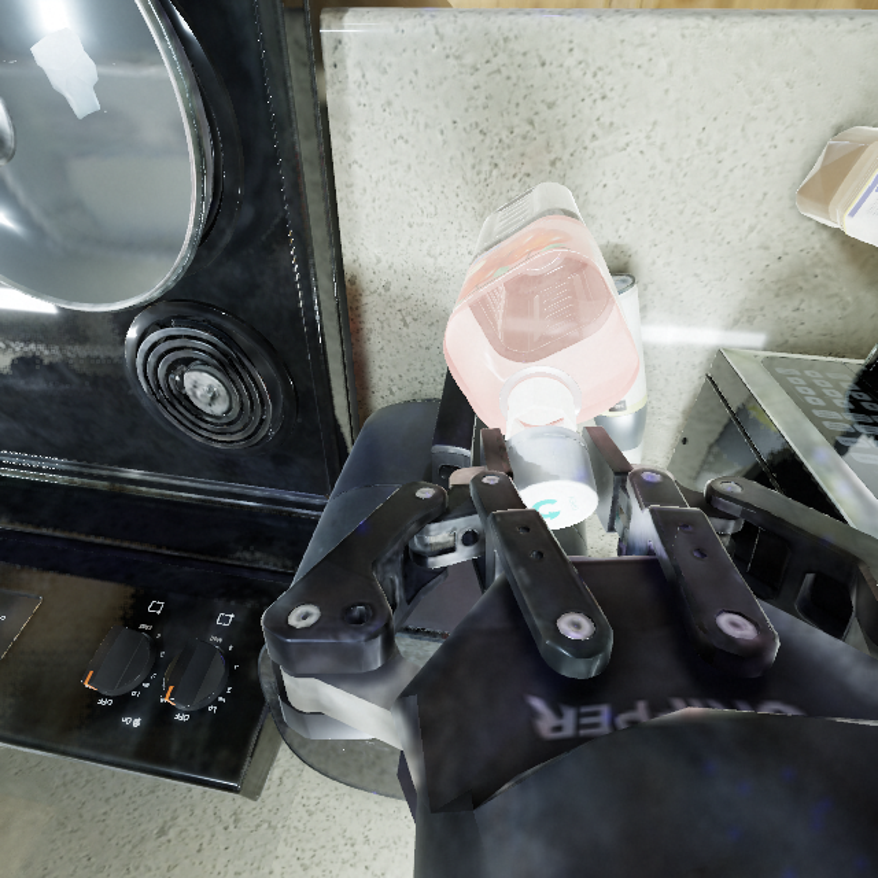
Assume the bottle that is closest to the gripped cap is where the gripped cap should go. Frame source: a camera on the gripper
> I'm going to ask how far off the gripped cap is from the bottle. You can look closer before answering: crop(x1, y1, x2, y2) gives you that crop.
crop(450, 360, 610, 520)
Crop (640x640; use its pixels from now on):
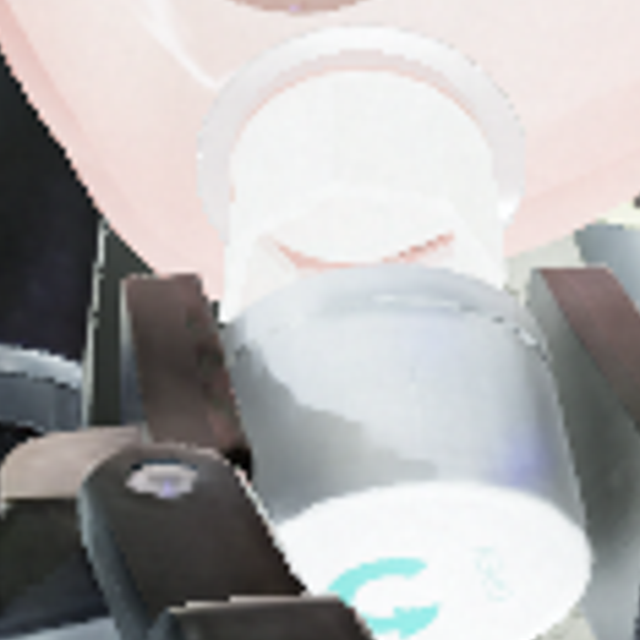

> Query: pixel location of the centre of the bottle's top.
(359, 298)

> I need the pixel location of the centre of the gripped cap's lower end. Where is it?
(368, 375)

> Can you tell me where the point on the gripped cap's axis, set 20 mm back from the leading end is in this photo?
(402, 560)

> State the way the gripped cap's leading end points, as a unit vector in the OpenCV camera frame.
[0.00, -0.76, 0.66]

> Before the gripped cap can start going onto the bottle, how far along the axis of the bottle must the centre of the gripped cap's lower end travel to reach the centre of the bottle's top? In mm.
7.0 mm

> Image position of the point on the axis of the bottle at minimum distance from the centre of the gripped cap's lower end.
(360, 344)

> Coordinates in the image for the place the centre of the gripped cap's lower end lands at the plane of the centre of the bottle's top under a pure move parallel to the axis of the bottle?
(367, 329)

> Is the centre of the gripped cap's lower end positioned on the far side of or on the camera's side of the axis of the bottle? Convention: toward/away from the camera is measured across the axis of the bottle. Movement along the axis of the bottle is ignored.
Far side

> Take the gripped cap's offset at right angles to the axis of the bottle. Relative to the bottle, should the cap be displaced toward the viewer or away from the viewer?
Toward the viewer

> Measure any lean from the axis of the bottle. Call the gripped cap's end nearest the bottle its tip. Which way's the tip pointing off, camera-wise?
Toward the camera.

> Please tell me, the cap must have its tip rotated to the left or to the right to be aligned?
To the right.

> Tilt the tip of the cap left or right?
Right
